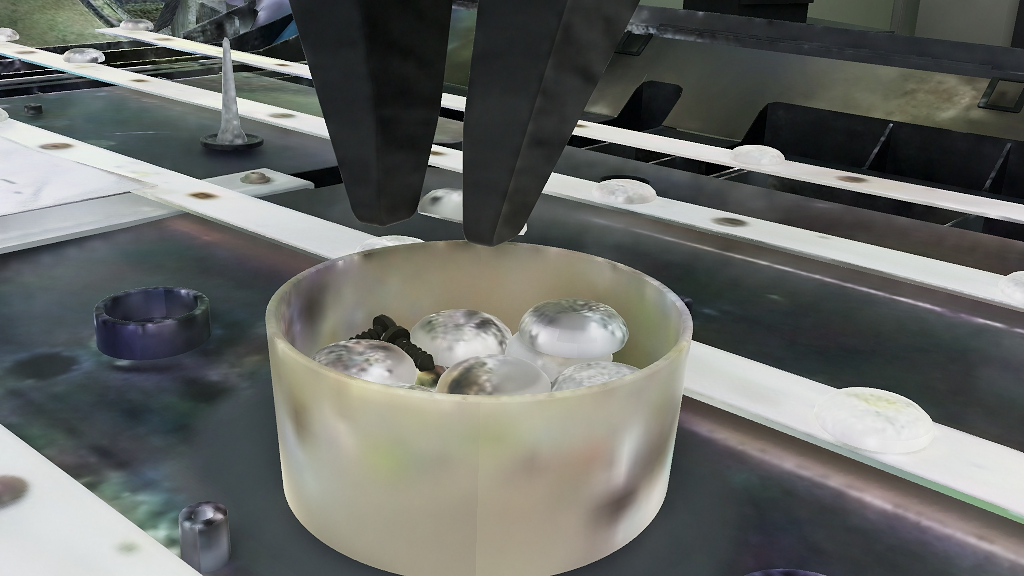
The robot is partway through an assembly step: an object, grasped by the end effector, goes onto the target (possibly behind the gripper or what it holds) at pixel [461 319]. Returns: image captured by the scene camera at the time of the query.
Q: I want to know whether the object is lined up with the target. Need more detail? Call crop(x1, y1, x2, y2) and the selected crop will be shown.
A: crop(330, 170, 590, 430)
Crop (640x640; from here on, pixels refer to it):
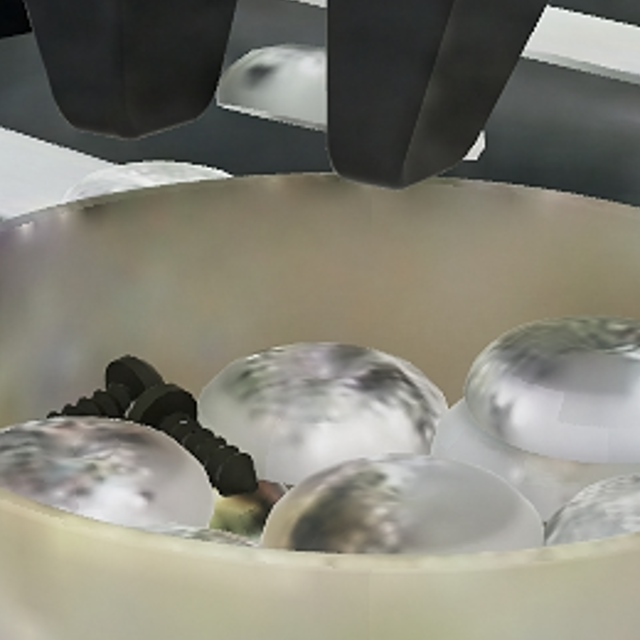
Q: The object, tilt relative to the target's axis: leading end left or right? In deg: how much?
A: 11 degrees left
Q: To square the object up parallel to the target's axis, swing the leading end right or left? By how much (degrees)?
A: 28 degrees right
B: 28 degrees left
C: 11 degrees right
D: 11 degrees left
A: C
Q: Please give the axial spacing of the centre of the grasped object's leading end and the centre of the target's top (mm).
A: 15.3
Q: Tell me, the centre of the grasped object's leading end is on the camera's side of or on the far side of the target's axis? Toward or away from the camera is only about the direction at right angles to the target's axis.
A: camera's side
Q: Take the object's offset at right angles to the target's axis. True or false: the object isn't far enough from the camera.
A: True
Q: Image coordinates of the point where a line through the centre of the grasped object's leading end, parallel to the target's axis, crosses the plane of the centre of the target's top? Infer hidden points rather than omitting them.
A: [341, 379]
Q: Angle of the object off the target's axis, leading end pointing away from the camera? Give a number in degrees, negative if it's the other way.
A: -19
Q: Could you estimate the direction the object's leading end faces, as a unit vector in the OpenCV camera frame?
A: [-0.21, 0.98, 0.02]
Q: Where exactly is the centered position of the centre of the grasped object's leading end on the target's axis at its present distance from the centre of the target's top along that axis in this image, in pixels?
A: [328, 122]
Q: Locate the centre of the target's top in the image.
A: [323, 366]
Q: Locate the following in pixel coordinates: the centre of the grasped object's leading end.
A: [347, 132]
